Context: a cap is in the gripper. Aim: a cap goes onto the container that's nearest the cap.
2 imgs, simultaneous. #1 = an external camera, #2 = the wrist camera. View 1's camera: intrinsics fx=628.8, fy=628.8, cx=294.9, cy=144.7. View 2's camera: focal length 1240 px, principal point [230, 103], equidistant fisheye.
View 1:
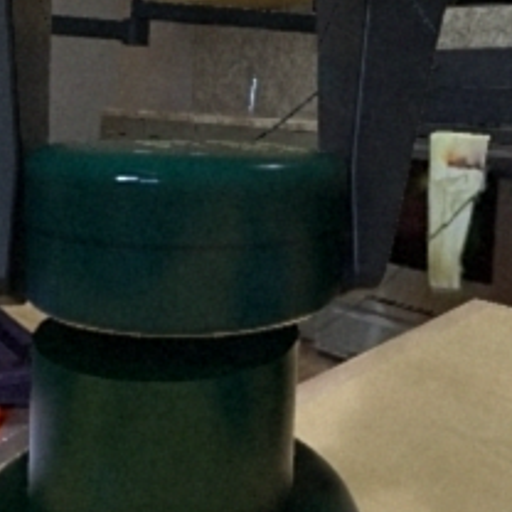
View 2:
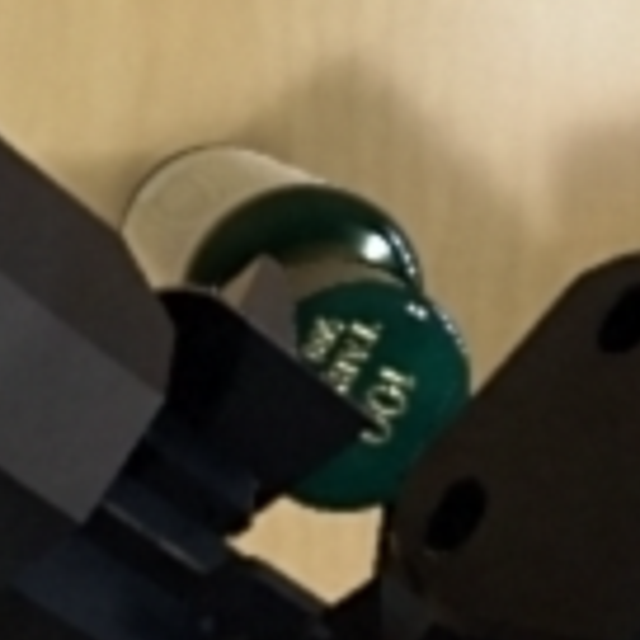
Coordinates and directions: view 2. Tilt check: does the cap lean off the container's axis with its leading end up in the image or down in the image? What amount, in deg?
1 degree up
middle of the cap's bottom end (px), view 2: [326, 371]
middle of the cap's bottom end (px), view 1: [188, 285]
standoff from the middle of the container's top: 0.0033 m
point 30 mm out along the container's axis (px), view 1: [180, 76]
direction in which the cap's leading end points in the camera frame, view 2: [-0.25, -0.09, 0.97]
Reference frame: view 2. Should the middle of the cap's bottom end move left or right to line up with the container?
right
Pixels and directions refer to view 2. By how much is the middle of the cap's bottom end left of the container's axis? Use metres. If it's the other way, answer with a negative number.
0.0055
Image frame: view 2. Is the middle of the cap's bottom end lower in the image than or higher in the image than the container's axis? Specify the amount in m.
0.0033 m lower
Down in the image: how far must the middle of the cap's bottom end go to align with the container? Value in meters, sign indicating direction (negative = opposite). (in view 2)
-0.0033
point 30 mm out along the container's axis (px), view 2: [416, 395]
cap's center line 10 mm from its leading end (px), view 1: [190, 209]
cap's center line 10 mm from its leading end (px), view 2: [346, 388]
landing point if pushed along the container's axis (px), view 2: [320, 366]
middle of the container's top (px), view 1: [171, 326]
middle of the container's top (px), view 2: [351, 346]
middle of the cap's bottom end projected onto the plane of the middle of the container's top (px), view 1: [187, 309]
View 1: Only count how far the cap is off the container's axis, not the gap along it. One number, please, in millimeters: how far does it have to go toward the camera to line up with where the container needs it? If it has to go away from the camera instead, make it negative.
+6.1 mm
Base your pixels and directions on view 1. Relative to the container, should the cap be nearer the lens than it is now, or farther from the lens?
Nearer
